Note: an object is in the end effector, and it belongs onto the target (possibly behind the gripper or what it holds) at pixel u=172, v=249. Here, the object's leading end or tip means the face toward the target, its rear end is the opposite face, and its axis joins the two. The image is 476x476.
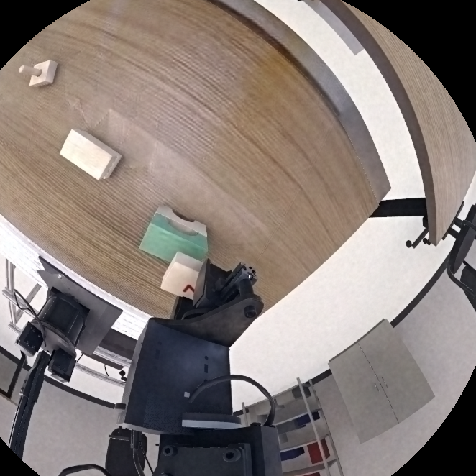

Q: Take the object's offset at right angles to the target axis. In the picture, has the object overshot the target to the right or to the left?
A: It has overshot to the right.
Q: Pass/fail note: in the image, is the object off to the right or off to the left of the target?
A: Off to the right
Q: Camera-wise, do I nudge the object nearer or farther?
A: nearer
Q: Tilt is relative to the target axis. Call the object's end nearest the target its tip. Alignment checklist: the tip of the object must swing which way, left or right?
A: left
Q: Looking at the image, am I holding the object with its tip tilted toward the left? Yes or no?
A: No
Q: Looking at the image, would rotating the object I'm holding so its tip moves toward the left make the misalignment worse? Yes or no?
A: No
